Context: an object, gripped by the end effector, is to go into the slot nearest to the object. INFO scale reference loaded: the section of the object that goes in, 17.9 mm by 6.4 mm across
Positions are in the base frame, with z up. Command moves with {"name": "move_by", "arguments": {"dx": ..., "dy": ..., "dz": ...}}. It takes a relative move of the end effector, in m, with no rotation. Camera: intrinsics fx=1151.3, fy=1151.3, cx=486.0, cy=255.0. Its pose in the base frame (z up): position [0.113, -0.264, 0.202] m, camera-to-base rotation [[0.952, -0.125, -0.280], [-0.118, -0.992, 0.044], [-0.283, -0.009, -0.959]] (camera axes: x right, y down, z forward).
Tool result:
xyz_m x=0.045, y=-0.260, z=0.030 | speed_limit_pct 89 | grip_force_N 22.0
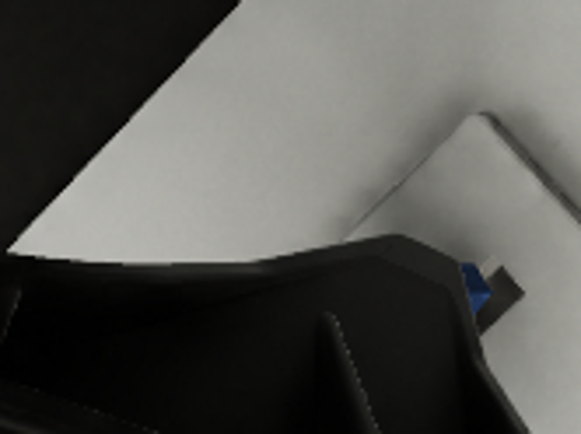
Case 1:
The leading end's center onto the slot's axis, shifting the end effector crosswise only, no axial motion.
{"name": "move_by", "arguments": {"dx": 0.000, "dy": 0.000, "dz": 0.000}}
